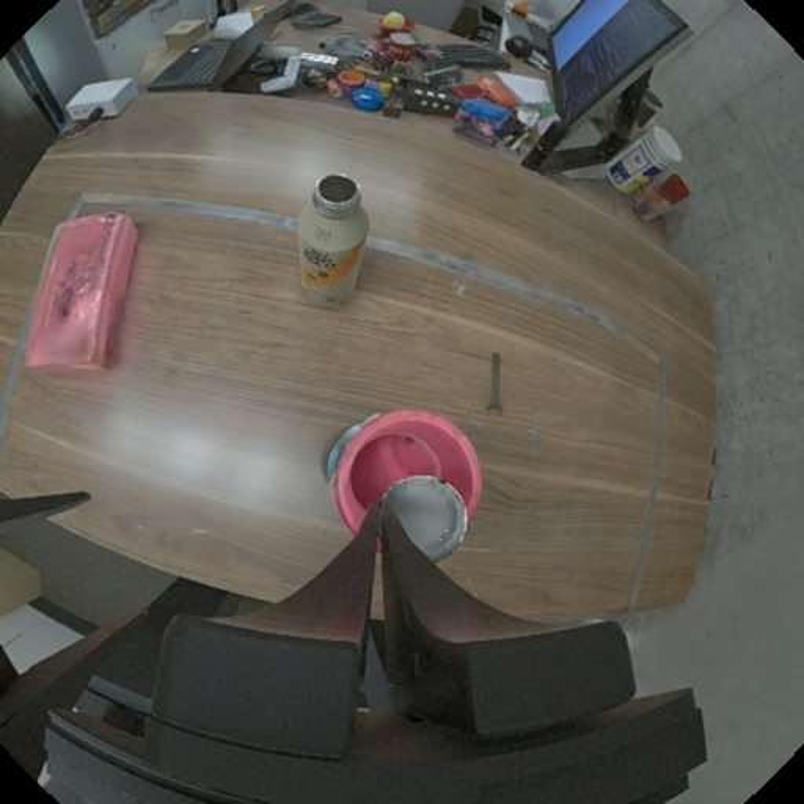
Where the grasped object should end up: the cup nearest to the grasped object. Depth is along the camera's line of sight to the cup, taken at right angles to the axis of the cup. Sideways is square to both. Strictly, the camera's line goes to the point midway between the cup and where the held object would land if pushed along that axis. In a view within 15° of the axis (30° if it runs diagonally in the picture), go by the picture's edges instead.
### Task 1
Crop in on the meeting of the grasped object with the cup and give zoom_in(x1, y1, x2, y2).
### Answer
zoom_in(270, 400, 560, 690)
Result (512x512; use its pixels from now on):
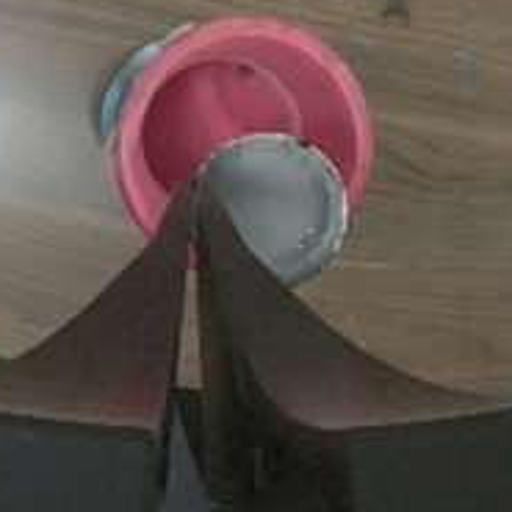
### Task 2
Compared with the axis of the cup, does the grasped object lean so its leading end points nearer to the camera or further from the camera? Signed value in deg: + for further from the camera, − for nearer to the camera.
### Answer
8
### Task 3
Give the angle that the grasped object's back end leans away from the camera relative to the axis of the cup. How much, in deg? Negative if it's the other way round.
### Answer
-8
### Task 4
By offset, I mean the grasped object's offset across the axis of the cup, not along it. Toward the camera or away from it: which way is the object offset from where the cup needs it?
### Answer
Away
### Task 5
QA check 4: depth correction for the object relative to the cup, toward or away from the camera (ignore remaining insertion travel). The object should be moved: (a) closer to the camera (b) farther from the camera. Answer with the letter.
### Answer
a
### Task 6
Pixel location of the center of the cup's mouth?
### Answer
(252, 151)
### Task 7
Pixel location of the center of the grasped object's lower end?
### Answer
(260, 205)
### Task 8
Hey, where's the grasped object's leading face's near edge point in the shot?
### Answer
(197, 167)
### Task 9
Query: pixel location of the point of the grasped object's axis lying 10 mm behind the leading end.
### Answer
(265, 211)
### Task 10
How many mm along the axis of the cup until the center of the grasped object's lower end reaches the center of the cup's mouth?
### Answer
Hard to tell from this far: roughly 1 to 19 mm. A closer look would settle it.
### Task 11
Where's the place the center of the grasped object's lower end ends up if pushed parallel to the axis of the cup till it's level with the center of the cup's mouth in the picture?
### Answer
(253, 200)
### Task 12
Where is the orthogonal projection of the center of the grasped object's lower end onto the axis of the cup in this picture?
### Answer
(258, 154)
